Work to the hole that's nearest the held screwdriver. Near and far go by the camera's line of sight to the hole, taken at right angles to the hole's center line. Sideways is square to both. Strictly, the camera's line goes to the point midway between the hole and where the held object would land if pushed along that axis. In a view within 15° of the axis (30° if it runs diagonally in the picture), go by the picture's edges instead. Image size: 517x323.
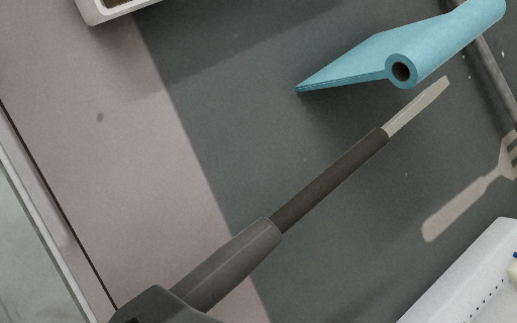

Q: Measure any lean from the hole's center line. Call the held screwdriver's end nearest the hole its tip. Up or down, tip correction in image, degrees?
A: Down 2°

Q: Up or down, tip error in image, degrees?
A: Up 2°

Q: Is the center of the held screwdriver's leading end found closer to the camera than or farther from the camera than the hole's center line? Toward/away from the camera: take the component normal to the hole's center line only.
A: Closer

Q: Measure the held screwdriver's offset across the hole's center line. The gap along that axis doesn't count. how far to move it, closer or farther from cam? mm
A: farther, 14 mm

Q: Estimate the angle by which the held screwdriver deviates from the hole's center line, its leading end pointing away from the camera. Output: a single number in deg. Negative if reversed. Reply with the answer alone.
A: -15

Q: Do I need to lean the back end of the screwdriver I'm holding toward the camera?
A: Yes.

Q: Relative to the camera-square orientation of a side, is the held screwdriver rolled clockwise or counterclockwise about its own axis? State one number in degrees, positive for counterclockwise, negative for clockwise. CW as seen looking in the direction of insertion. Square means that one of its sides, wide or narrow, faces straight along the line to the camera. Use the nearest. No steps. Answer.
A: -26

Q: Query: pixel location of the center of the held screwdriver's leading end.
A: [447, 79]

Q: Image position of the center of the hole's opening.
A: [400, 71]

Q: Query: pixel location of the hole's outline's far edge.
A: [394, 76]

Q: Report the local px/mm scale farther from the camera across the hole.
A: 2.2

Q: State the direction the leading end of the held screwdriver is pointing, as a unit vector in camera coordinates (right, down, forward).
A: [0.76, -0.62, 0.20]

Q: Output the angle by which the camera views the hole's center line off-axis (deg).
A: 45°

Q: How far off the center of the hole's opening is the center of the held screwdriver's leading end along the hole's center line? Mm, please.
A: 1 mm

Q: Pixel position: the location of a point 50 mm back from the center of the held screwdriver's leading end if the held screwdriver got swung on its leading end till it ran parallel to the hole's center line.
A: [344, 163]

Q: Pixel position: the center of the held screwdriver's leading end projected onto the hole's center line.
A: [399, 72]

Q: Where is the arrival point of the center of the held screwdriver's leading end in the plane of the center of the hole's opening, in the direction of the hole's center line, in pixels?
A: [448, 78]
